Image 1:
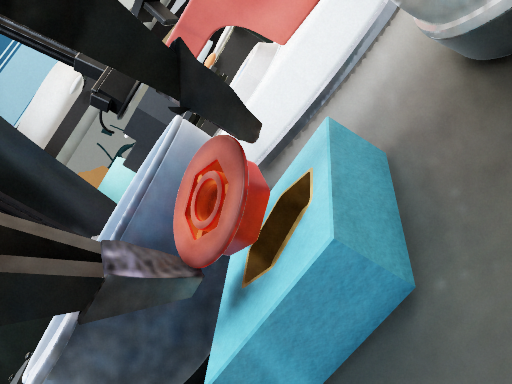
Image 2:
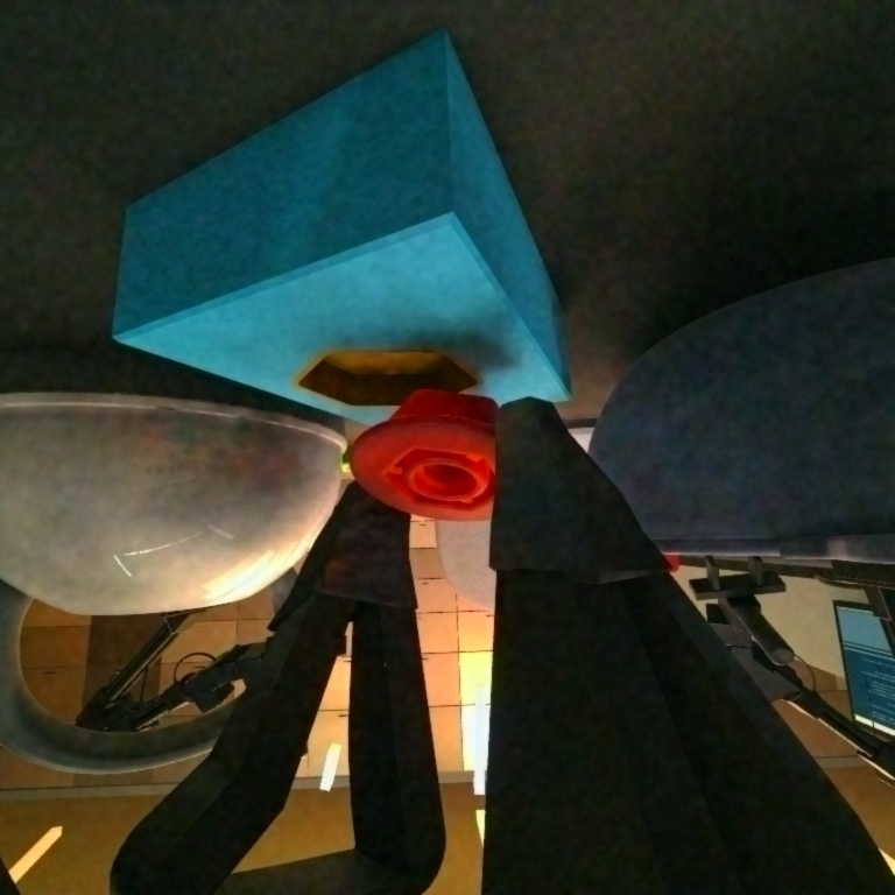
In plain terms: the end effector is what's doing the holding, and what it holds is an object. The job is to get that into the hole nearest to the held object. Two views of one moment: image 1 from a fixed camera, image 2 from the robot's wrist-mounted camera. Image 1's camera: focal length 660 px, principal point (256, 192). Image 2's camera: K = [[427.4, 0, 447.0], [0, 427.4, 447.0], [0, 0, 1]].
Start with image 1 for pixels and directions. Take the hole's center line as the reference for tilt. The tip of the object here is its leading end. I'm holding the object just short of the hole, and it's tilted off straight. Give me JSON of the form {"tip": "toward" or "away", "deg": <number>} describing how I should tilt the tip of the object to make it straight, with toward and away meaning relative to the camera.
{"tip": "toward", "deg": 21}

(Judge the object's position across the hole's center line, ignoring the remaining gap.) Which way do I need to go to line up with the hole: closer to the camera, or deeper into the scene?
Closer to the camera.

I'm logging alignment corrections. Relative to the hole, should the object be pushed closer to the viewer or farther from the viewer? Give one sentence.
It should be pushed closer to the viewer.

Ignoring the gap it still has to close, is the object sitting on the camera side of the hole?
No

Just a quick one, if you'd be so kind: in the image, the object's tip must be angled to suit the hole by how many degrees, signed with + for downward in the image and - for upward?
+13°

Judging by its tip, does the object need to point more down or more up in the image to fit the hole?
down
